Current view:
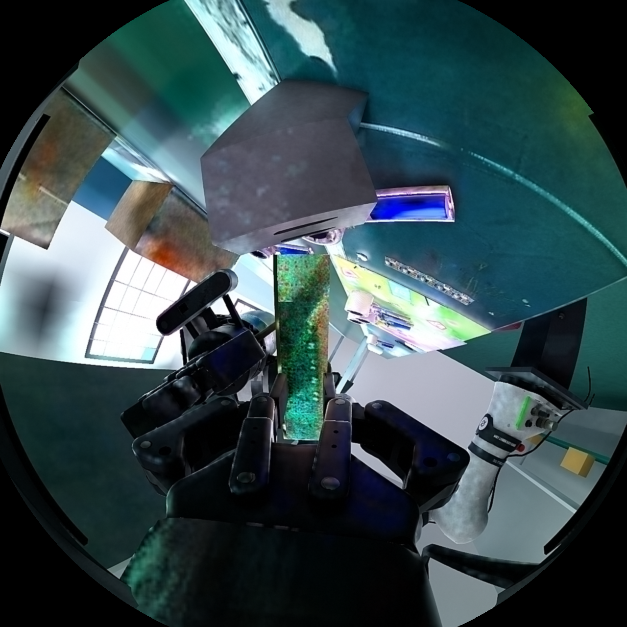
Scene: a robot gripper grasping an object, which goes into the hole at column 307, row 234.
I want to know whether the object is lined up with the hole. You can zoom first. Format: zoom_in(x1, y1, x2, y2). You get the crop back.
zoom_in(180, 180, 440, 440)
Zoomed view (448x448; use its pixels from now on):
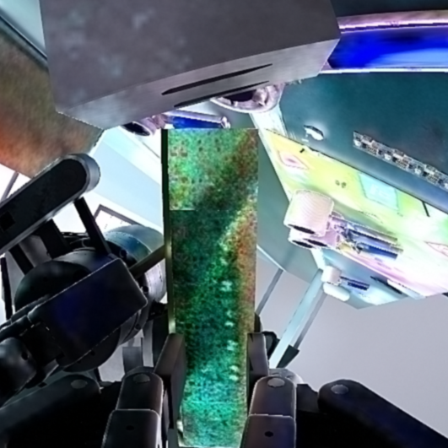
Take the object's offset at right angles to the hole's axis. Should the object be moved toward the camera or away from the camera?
away from the camera
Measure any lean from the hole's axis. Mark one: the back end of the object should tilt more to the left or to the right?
right
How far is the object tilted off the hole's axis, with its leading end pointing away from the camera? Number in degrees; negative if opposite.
-11
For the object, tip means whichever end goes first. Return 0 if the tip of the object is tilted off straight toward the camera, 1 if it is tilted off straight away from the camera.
0
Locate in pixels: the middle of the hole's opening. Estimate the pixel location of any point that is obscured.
[220, 93]
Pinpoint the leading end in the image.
[209, 128]
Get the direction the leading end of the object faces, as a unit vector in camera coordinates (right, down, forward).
[0.00, -0.96, -0.28]
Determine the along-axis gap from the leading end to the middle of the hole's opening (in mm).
11.4
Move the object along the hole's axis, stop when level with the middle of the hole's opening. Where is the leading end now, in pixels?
[201, 96]
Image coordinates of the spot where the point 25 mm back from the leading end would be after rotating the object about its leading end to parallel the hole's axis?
[226, 199]
